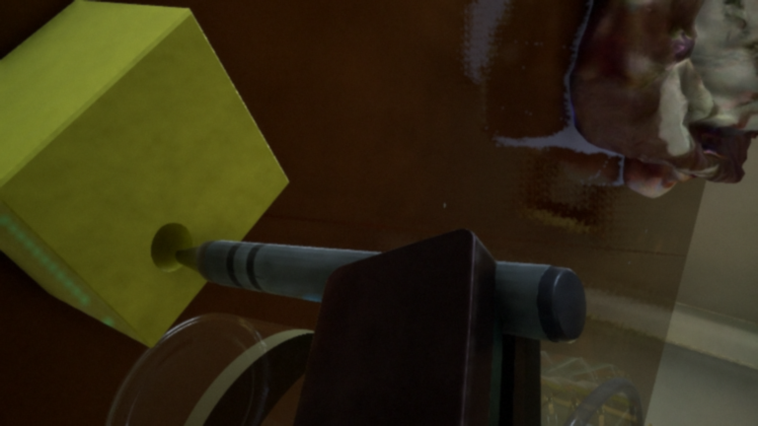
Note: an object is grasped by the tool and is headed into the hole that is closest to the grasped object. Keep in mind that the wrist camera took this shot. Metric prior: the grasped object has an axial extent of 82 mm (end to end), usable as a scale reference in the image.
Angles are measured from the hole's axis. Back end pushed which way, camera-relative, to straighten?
Away from the camera.
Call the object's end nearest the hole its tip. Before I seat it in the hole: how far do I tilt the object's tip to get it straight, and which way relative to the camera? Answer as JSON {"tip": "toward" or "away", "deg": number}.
{"tip": "toward", "deg": 13}
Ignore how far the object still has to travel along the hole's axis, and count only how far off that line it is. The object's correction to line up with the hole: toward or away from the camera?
Toward
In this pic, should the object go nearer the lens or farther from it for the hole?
Nearer
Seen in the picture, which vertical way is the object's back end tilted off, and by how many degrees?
Up, 8°
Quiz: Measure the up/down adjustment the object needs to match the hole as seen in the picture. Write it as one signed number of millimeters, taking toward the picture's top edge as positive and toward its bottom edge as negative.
+1 mm
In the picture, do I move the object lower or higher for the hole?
Move it higher in the picture.
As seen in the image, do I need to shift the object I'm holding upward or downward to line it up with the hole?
upward
